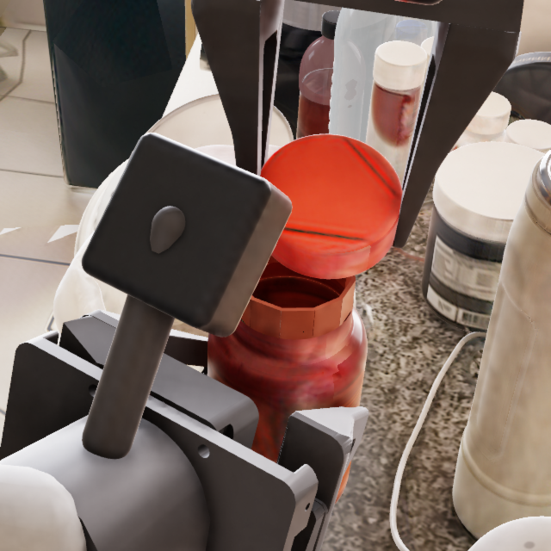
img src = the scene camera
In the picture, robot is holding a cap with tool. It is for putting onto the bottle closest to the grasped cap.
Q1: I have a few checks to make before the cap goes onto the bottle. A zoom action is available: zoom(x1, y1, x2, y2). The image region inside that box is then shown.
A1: zoom(140, 50, 480, 390)
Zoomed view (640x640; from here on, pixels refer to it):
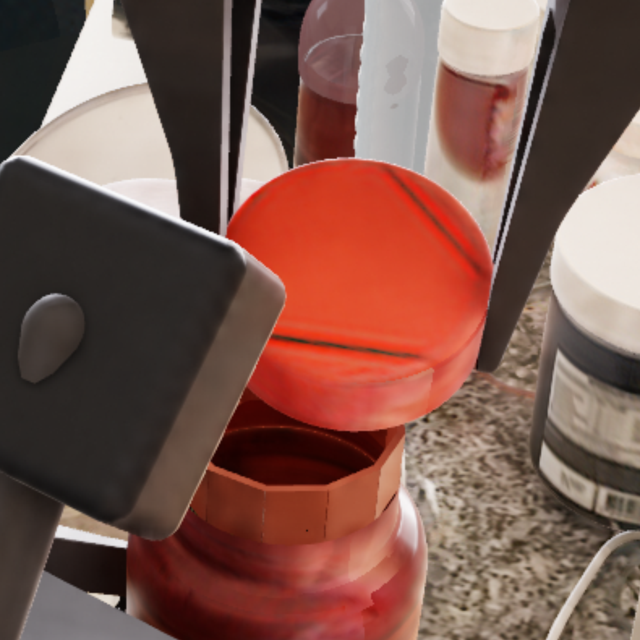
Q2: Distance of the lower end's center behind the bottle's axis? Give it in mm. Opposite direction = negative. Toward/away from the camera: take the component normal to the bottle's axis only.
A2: 10.6
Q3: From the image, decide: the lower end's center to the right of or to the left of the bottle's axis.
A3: Right
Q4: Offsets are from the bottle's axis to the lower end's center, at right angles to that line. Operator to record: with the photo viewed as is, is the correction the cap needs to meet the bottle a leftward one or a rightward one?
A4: Leftward
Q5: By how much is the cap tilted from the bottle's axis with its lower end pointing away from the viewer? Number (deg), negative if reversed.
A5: 18
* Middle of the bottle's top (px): [288, 412]
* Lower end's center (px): [350, 319]
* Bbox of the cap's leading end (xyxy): [216, 210, 483, 434]
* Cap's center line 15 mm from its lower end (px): [356, 269]
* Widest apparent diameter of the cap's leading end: 267 px
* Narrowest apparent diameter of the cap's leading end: 222 px
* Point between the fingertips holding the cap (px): [345, 341]
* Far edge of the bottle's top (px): [294, 339]
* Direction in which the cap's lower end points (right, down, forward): [-0.02, 0.52, 0.86]
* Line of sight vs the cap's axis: 34 deg
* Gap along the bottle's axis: 13.4 mm
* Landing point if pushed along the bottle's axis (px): [345, 378]
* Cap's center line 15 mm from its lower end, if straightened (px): [356, 249]
